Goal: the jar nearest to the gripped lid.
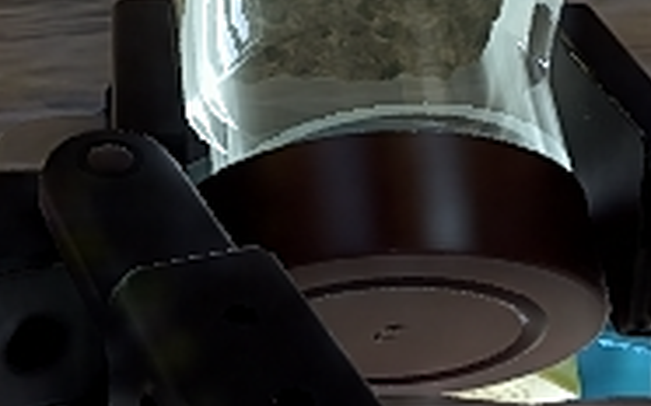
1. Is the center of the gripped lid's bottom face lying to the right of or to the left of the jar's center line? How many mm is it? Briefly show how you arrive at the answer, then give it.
Leading end at (376, 222), jar at (391, 199)
Gap along the axis ≈ 2.1 mm
Pushed straight on, it lands at (373, 204)
Its miss has a component of 19.0 px to the left
Scale that way ≈ 9.25 px/mm
Offset = 19.0 / 9.25 = 2.1 mm
Final answer: left, 2.1 mm
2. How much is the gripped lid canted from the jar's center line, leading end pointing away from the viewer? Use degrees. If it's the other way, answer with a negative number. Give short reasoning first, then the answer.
If it were straight, the gripped lid would be seen about 63° from end-on
It's seen about 67° from end-on
Its rear end leans 67 - 63 = 4° away from the viewer, so its leading end points toward the viewer
Final answer: -4
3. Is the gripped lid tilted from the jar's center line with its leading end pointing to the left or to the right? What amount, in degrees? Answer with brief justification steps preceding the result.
Leading end at (376, 222)
10 mm back along its center line: (386, 313)
If it were straight, that would be at (389, 310)
The difference has a component of 3.5 px to the left
At about 9.73 px/mm, that's 3.5 / 9.73 = 0.4 mm
Its rear end leans asin(0.4 / 10) = 2° that way, so its leading end points to the right
Final answer: right, 2 degrees
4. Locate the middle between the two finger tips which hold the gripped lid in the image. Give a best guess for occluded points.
(343, 60)
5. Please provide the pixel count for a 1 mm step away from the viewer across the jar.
4.4
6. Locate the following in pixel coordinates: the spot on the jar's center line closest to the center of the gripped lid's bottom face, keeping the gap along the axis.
(394, 216)
